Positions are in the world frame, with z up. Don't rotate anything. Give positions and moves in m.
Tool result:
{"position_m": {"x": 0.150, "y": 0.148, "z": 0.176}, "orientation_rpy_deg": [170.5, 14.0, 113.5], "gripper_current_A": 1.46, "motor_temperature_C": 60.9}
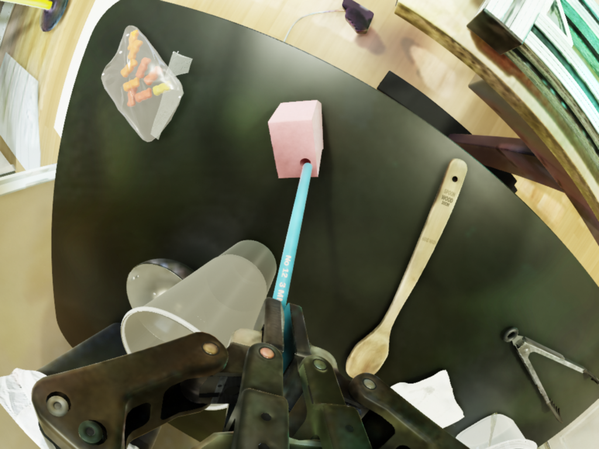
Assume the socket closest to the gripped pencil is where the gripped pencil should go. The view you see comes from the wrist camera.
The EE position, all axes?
{"x": 0.150, "y": 0.148, "z": 0.176}
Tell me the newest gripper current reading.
1.46 A
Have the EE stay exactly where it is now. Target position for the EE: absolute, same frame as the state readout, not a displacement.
{"x": 0.150, "y": 0.148, "z": 0.176}
